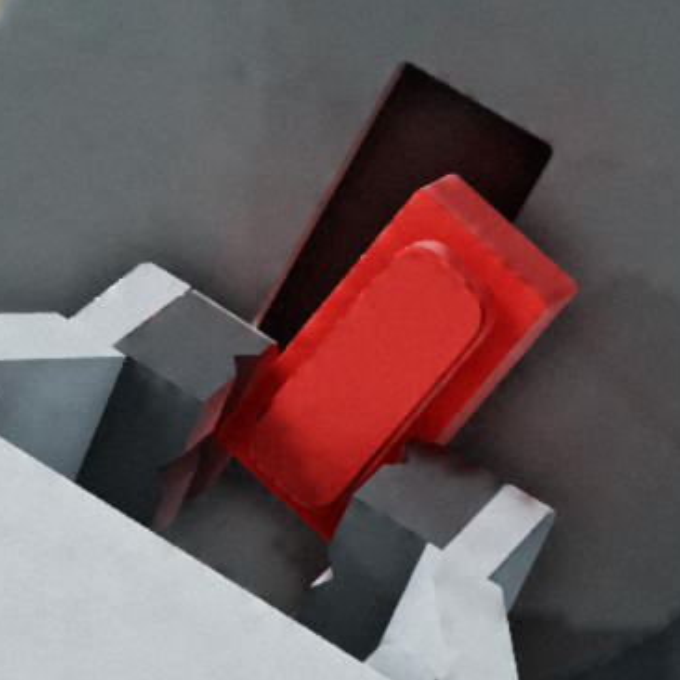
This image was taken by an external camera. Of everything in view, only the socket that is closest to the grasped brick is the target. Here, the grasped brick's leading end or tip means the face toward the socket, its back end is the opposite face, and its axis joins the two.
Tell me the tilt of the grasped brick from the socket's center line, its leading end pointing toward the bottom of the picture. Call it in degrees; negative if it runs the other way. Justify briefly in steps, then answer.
Leading end at (412, 352)
10 mm back along its center line: (378, 371)
If it were straight, that would be at (397, 367)
The difference has a component of 4.3 px toward the bottom of the picture
At about 10.91 px/mm, that's 4.3 / 10.91 = 0.4 mm
Its back end leans asin(0.4 / 10) = 2° that way, so its leading end points toward the top of the picture
Final answer: -2
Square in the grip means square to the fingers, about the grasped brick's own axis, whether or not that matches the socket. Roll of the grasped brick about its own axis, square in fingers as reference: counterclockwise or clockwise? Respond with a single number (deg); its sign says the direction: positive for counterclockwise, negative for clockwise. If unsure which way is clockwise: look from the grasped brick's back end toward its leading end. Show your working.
Across its leading end, its midline runs from (348, 294) to (475, 410)
Square in the fingers, that would run from (339, 308) to (484, 396)
So it's rolled about 12° clockwise
Final answer: -12
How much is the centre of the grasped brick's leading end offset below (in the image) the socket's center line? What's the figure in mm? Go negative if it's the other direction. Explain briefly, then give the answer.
Leading end at (412, 352), socket at (394, 250)
Gap along the axis ≈ 5.8 mm
Pushed straight in, it lands at (419, 343)
Its miss has a component of 92.8 px toward the bottom of the picture
Scale that way ≈ 10.51 px/mm
Offset = 92.8 / 10.51 = 8.8 mm
Final answer: 8.8
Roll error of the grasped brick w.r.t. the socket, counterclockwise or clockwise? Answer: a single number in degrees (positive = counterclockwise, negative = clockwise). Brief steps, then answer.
Across its leading end, its midline runs from (348, 294) to (475, 410)
Matched to the socket, that would run from (340, 307) to (484, 397)
So it's rolled about 11° clockwise
Final answer: -11
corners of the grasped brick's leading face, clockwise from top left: (452, 170), (581, 286), (372, 530), (247, 415)
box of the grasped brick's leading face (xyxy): [247, 170, 581, 530]
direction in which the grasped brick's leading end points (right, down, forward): [0.26, -0.18, 0.95]
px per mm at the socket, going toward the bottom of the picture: 10.5
